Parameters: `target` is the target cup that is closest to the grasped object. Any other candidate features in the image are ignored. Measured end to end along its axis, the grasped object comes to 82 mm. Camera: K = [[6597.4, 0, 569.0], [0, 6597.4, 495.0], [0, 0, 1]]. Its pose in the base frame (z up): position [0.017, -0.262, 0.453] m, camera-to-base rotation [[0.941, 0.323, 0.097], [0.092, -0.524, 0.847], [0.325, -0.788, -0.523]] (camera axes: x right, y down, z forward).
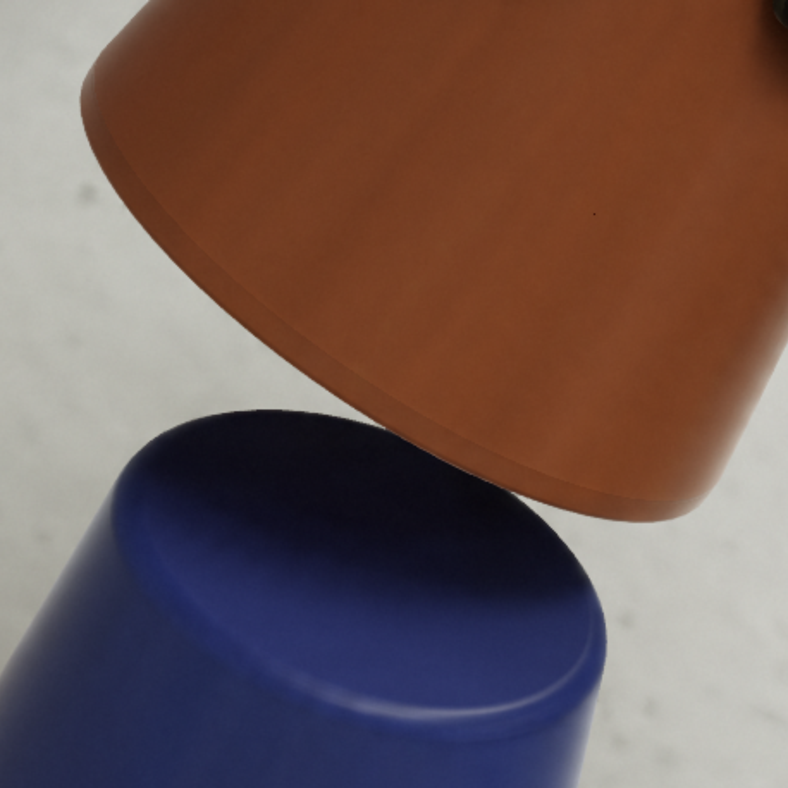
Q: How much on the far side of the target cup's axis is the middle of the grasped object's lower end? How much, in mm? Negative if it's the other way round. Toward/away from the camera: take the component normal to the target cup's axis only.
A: 21.9
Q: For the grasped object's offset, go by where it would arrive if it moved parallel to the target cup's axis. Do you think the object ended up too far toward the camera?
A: No
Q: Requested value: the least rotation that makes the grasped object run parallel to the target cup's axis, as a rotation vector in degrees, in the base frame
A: [10, -14, 0]
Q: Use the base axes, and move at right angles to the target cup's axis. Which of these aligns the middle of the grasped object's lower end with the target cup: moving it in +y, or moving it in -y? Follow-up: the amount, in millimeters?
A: 22.4 mm -y
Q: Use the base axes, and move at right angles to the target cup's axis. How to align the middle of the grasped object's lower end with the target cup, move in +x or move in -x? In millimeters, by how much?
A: 5.5 mm +x
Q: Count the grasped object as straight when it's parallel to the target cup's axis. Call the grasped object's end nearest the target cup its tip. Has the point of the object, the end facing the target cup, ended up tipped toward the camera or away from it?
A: Toward the camera
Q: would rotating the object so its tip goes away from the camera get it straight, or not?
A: yes
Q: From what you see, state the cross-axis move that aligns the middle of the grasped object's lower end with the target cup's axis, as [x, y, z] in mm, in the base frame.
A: [5.5, -22.4, 0.0]
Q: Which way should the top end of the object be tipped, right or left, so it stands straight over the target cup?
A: It should be tipped left.
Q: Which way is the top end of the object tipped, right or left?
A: It's tipped right.
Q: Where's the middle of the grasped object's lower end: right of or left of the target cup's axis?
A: left
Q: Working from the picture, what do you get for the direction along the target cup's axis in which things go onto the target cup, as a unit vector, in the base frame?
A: [0.00, 0.00, -1.00]
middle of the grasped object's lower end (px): (397, 286)
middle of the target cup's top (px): (366, 556)
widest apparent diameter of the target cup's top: 505 px
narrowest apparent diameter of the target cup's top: 272 px
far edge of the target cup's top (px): (414, 430)
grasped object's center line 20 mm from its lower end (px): (501, 135)
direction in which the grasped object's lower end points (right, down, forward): [-0.55, 0.77, 0.33]
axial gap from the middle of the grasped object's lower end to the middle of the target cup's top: 18.3 mm
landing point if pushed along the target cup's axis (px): (343, 426)
